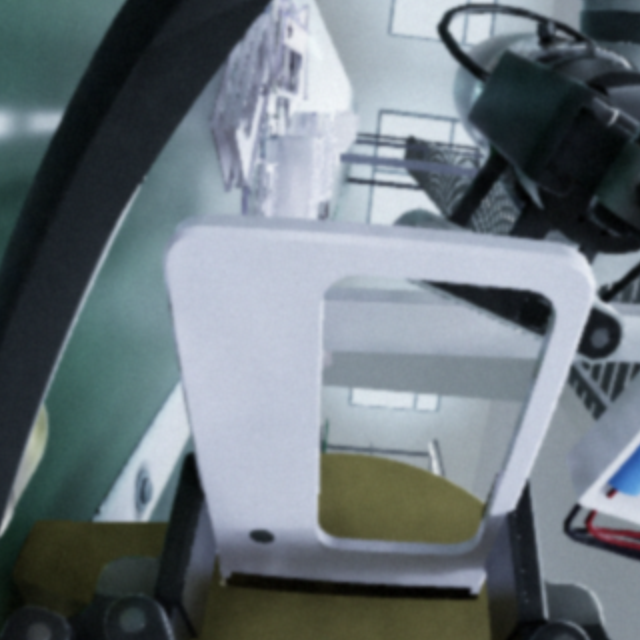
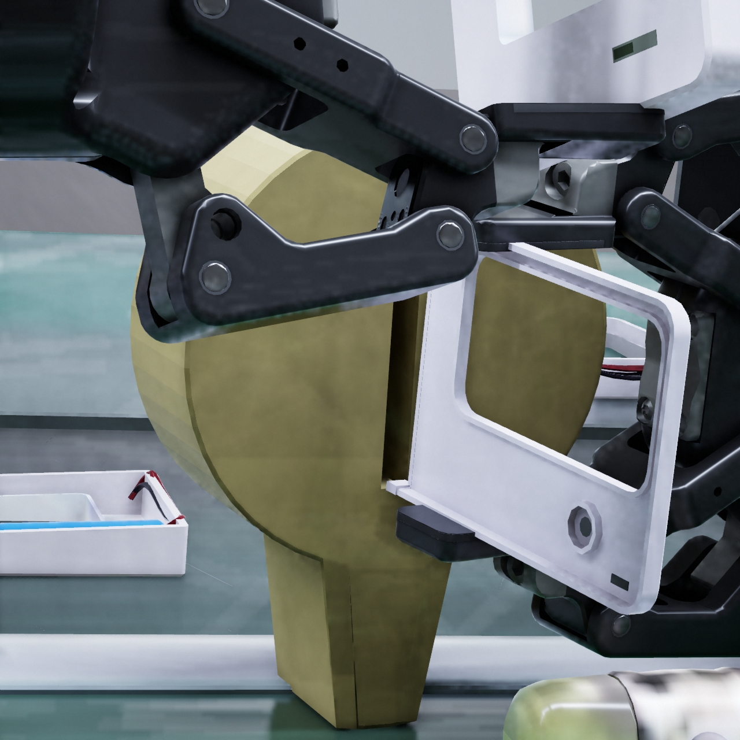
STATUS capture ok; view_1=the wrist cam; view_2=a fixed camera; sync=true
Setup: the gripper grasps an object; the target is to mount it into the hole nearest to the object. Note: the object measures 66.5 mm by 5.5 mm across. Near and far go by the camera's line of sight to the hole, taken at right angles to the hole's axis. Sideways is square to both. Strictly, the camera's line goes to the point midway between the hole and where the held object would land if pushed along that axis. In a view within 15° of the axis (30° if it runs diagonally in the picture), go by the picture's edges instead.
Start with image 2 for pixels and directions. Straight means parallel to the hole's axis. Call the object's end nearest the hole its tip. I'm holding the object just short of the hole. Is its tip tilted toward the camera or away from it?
Toward the camera.
